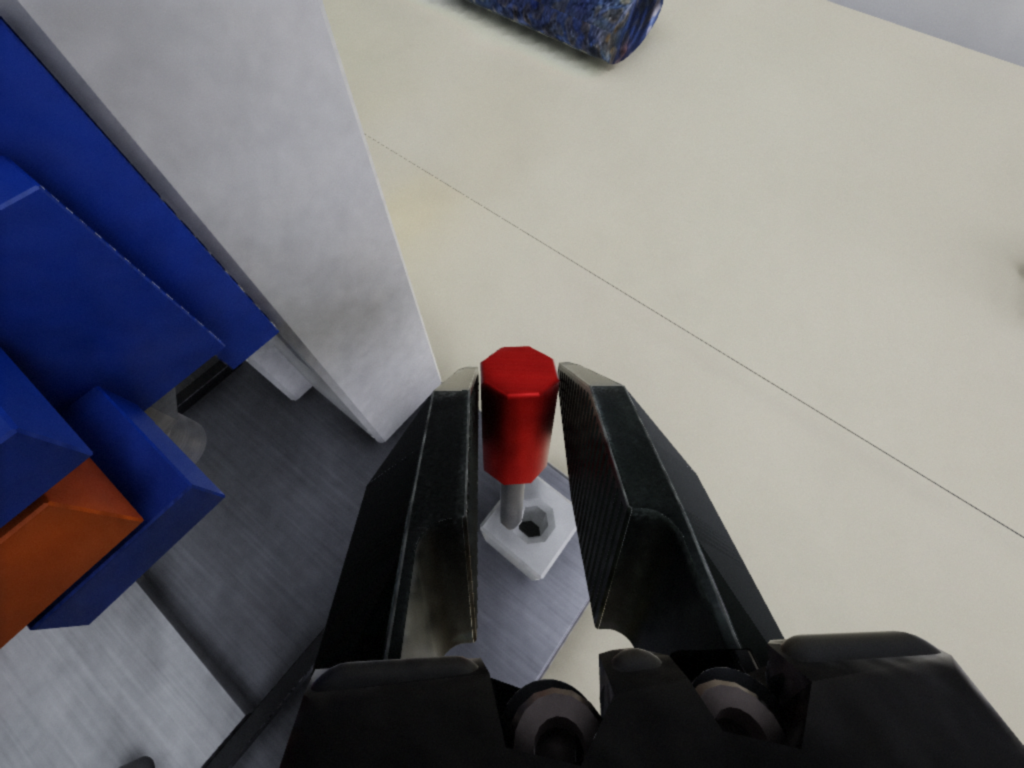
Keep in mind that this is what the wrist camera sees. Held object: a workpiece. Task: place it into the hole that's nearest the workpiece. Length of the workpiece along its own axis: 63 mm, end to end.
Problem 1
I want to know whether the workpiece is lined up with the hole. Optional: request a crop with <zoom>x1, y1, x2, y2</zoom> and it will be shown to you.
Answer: <zoom>430, 450, 590, 610</zoom>
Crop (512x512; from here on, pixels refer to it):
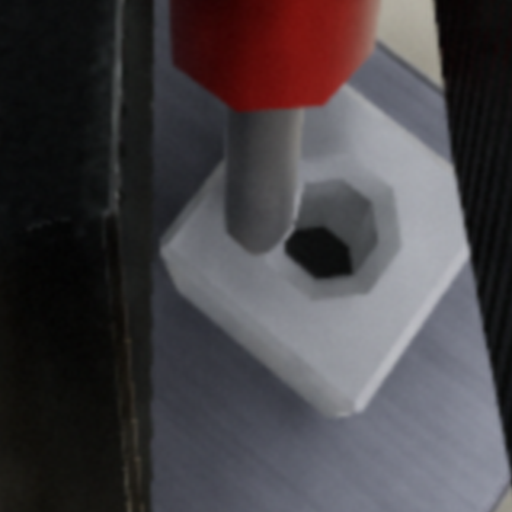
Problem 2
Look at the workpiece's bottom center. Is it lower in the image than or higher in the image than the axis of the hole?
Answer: lower
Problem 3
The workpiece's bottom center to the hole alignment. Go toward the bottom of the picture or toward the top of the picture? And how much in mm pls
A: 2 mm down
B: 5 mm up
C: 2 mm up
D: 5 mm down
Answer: C
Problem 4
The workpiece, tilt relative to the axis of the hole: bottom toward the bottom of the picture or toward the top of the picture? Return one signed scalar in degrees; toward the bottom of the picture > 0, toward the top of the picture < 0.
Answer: +21
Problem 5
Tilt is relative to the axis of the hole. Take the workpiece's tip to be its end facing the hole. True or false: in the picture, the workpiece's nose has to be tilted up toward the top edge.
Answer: True
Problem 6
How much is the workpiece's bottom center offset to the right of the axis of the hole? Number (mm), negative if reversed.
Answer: -7
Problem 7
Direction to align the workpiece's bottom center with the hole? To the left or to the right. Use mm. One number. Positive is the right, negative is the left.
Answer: +7
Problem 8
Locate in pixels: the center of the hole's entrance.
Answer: (330, 225)
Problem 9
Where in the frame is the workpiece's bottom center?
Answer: (256, 244)
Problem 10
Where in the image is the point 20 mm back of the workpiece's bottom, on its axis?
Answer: (263, 125)
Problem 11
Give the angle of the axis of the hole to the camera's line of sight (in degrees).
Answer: 8
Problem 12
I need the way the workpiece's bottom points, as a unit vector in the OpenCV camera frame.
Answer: [-0.03, 0.72, 0.69]
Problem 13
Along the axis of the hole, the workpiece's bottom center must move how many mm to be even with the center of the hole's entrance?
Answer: Unclear from nearly end-on: probably 0 to 14 mm. A look from the side would settle it.
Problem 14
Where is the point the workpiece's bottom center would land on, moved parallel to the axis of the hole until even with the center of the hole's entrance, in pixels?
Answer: (256, 248)
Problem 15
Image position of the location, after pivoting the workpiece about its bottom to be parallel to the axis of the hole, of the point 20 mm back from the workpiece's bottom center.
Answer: (258, 211)
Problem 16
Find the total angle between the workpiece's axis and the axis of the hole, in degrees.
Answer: 21
